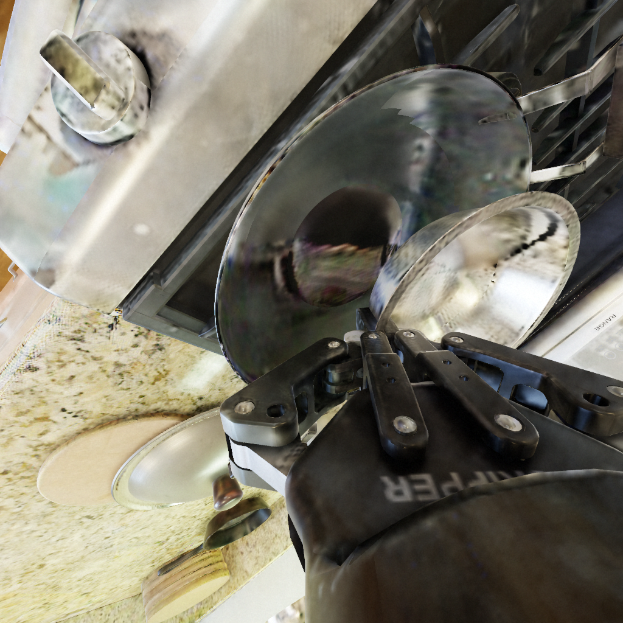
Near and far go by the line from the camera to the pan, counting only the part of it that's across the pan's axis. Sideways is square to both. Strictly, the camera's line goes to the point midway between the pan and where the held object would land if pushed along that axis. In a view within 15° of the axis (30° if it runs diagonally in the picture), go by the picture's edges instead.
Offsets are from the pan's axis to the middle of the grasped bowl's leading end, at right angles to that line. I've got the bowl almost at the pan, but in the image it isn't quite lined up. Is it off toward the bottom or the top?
top
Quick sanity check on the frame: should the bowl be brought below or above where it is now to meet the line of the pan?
Below
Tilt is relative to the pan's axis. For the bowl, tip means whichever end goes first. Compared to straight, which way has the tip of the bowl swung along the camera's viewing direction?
Away from the camera
